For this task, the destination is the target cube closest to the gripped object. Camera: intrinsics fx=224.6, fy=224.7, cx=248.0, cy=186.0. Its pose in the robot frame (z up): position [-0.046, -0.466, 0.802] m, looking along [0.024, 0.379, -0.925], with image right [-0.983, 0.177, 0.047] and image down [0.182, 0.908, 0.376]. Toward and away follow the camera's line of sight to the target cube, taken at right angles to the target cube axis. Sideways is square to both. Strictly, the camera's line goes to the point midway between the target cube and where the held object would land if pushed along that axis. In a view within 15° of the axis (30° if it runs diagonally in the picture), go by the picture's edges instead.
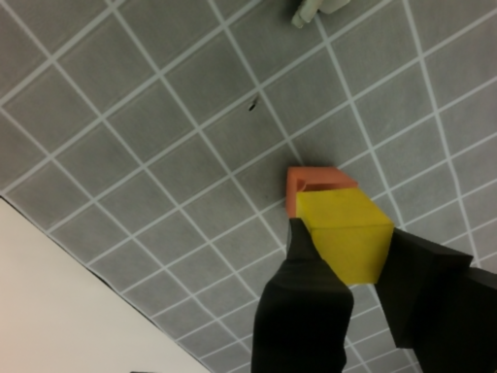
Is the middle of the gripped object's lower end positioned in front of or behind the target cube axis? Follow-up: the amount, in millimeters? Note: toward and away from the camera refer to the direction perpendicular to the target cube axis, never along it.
2.3 mm in front
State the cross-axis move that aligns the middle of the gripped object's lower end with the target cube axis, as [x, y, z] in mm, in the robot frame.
[-3.6, 0.7, 0.0]
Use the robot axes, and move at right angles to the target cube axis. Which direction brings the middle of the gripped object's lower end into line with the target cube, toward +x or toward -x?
-x
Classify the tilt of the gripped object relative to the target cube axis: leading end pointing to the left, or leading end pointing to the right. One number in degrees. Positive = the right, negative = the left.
4.8
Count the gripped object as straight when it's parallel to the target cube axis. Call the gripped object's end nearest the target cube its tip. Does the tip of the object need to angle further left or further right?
Further left
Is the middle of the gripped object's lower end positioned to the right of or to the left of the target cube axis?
Left
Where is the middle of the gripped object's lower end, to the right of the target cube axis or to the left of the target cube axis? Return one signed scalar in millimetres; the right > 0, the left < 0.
-2.9
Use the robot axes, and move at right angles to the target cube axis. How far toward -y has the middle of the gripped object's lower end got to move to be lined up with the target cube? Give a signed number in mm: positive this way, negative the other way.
-0.7
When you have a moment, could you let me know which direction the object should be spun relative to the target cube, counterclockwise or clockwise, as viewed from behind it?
Clockwise
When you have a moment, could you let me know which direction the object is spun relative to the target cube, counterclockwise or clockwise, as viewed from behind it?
Counterclockwise
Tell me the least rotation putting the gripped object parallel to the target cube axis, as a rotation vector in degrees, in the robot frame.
[1, -5, 0]
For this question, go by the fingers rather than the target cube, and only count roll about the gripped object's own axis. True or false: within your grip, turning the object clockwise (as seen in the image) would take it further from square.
False
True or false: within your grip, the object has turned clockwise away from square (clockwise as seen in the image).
False
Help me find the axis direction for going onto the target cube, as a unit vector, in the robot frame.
[0.00, 0.00, -1.00]
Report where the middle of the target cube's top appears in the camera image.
(326, 209)
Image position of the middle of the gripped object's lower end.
(325, 216)
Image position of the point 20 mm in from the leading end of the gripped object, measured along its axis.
(336, 237)
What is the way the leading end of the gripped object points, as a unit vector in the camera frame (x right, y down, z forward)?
[0.04, -0.40, 0.91]
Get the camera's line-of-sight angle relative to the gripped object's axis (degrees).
34.9
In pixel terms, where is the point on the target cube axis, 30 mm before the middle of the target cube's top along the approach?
(348, 238)
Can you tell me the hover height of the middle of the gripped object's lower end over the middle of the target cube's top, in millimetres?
8.0
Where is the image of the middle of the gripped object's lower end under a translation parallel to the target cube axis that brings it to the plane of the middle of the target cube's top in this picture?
(320, 210)
